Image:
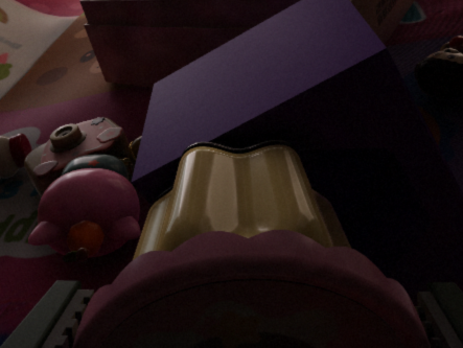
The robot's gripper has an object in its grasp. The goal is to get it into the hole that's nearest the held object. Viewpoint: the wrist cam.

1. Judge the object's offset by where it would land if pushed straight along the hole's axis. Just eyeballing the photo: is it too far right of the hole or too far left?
It's too far left.
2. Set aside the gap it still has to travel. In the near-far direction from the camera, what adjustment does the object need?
Move it farther from the camera.
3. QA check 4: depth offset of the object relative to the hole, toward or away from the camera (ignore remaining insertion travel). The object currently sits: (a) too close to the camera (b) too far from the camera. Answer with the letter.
a
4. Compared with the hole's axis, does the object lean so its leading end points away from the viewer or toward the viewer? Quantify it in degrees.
1 deg toward
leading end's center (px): (240, 204)
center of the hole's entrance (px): (326, 226)
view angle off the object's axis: 42 deg
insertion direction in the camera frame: [-0.01, -0.40, 0.92]
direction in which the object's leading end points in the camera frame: [0.00, -0.42, 0.91]
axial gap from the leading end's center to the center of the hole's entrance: 2 mm
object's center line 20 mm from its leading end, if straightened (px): (245, 274)
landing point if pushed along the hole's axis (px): (239, 197)
